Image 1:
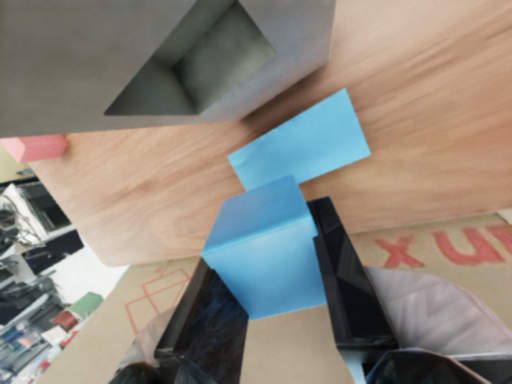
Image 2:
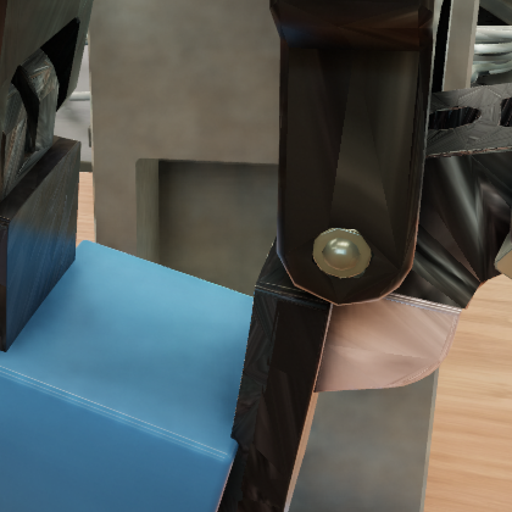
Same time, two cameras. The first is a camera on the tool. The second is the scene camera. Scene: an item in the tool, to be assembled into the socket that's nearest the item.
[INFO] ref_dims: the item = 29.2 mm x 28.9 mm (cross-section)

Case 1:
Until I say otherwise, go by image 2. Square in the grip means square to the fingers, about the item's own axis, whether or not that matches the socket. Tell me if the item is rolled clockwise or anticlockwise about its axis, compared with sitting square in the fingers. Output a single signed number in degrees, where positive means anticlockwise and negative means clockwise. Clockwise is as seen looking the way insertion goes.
-6
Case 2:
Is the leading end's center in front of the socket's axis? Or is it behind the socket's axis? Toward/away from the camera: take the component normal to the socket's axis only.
behind
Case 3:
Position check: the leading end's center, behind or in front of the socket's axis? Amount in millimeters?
behind, 1.7 mm
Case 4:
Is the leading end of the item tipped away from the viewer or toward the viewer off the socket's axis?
toward
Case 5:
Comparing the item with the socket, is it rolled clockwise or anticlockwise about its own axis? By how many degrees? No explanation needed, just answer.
clockwise, 14°
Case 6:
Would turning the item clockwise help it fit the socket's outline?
No.
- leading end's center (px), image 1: (254, 205)
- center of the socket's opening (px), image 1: (203, 79)
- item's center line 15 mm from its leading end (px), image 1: (272, 241)
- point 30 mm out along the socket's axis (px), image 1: (258, 184)
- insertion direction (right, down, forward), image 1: [-0.46, -0.86, -0.20]
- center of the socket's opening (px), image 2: (235, 260)
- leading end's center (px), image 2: (164, 355)
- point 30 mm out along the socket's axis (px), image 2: (205, 339)
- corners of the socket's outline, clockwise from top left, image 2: (135, 157), (346, 167), (333, 360), (138, 341)
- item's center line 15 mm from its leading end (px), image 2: (127, 422)
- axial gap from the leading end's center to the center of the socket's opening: 35.8 mm
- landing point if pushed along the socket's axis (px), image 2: (207, 258)
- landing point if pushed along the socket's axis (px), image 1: (191, 90)
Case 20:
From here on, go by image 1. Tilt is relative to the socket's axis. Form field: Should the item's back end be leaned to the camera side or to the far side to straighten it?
The back end should be leaned 10° to the camera side.
